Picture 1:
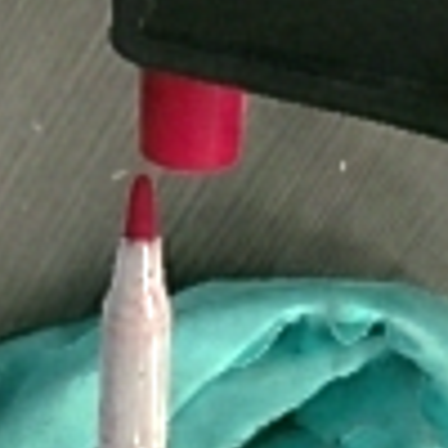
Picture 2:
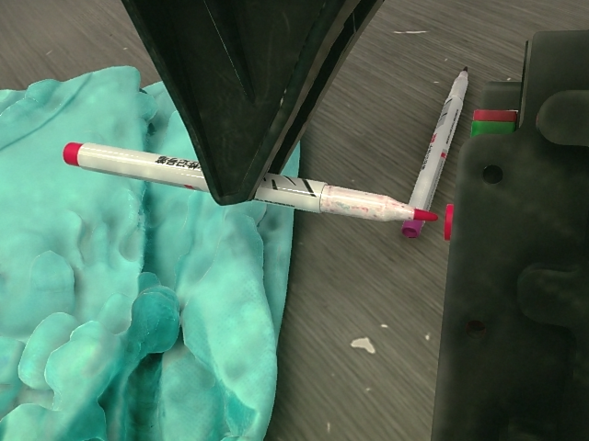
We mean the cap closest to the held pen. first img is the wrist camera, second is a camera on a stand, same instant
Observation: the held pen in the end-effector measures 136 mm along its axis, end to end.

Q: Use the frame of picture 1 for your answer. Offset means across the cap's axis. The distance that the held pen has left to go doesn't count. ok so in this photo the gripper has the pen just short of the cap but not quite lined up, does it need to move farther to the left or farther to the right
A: farther to the right

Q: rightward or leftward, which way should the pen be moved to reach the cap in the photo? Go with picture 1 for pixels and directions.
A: rightward

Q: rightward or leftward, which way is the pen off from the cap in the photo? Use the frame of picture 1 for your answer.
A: leftward

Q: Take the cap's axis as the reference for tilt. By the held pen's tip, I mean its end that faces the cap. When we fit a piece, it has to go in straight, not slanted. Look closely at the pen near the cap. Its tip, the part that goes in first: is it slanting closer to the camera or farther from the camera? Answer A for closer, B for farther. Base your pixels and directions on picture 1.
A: B

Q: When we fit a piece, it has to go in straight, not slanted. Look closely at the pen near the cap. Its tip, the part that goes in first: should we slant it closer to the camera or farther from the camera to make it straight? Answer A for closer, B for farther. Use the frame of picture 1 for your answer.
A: A
